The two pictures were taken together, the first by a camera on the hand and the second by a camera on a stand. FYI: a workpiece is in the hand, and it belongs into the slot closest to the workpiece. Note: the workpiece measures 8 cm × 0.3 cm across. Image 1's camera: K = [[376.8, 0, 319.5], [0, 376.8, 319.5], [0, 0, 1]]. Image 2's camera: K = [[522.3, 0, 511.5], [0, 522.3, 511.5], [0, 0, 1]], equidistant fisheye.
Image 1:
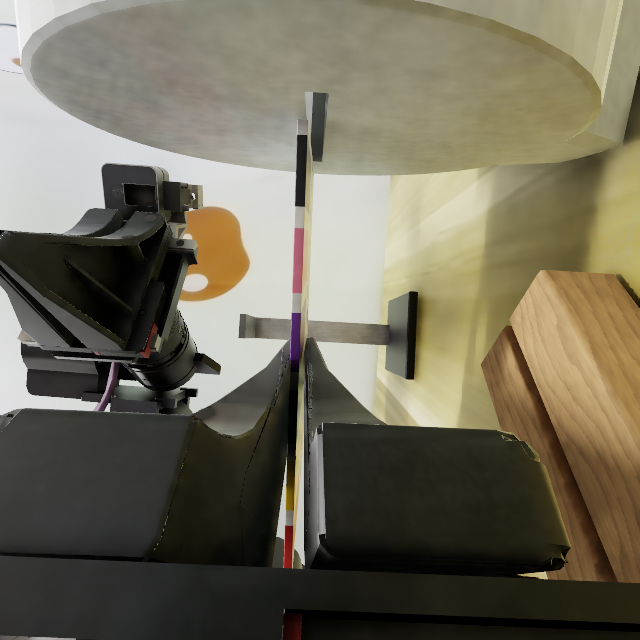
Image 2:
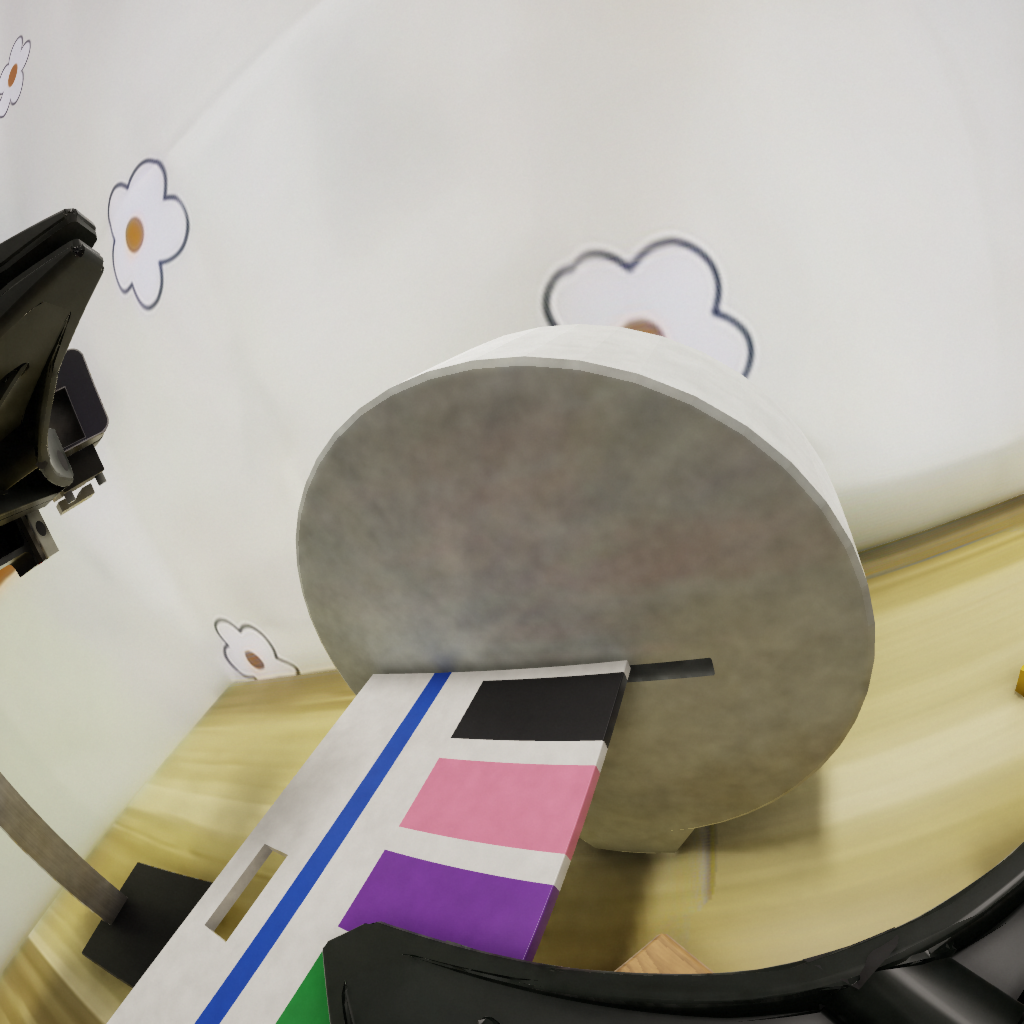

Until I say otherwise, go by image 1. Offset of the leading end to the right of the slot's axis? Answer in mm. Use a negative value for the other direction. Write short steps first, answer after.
Leading end at [308, 151], slot at [316, 138]
Gap along the axis ≈ 1.0 mm
Pushed straight in, it lands at [308, 148]
Its miss has a component of 7.5 px left
Scale that way ≈ 2.83 px/mm
Offset = 7.5 / 2.83 = 2.7 mm
So: -2.7
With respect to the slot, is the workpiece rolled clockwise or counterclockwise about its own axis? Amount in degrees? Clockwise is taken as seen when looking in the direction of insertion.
1 degree counterclockwise
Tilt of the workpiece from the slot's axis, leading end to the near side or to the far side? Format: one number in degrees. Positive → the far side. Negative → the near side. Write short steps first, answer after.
If it were straight, the workpiece would be seen about 79° from end-on
It's seen about 78° from end-on
Its back end leans 79 - 78 = 1° to the near side, so its leading end points to the far side
So: 1
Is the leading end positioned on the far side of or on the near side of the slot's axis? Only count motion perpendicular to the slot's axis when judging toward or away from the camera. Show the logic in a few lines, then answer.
Image 1: leading end at [308, 151], slot at [316, 138]
Image 2: leading end at [482, 674], slot at [546, 678]
Let g be the gap along the axis, d the offset away from image 1's camera, and s the offset to the right in image 1
s ≈ -2.7 mm
In image 1 it looks 4.9 mm out along the axis: 0.97 g + 0.22 d = 4.9
In image 2 it looks -15.4 mm across the axis (right is positive): -0.8 d + 0.6 s = -15.4
Solving: g = 1.1 mm, d = 17.2 mm
So: Far side
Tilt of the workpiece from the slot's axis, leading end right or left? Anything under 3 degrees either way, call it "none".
none
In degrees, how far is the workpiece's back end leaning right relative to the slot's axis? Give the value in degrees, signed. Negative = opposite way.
1
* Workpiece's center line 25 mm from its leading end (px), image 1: [305, 220]
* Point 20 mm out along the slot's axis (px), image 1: [312, 200]
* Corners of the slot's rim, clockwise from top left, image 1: [304, 91], [328, 93], [322, 161], [309, 161]
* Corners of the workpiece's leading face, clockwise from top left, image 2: [373, 673], [626, 659], [630, 668], [378, 680]
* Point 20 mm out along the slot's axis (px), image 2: [517, 739]
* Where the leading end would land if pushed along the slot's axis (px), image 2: [483, 671]
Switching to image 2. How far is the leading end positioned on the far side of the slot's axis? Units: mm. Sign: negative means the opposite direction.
9.3
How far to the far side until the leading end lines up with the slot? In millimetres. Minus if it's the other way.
-9.3
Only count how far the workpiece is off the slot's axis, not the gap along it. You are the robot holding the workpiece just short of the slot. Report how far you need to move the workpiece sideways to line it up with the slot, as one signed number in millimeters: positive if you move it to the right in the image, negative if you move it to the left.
+14.8 mm
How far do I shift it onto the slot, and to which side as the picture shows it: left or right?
14.8 mm to the right
